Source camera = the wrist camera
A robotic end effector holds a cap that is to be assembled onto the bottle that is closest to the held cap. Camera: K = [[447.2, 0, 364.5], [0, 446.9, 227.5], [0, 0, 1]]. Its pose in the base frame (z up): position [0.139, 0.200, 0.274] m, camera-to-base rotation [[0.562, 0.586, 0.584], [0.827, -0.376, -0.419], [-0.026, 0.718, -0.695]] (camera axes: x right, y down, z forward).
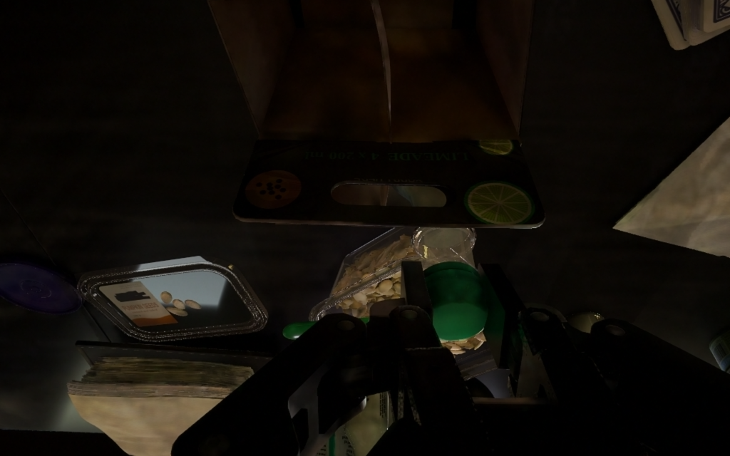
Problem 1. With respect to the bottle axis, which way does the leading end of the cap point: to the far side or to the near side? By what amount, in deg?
Far side, 3°
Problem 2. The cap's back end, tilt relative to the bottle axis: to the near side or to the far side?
Near side
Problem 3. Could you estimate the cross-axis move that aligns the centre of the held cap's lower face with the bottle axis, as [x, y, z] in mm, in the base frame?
[-1.6, 1.1, 0.0]
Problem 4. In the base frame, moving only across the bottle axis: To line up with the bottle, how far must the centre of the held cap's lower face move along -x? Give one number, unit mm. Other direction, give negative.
+1.6
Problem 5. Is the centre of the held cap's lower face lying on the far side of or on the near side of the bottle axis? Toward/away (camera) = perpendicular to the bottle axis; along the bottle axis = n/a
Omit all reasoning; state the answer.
Far side
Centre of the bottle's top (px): (447, 271)
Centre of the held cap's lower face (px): (448, 283)
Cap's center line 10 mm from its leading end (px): (451, 304)
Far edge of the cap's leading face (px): (450, 303)
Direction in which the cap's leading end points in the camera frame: [0.02, -0.67, 0.74]
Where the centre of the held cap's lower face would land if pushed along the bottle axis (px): (446, 274)
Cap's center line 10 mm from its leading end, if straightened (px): (450, 305)
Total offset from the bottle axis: 1.9 mm
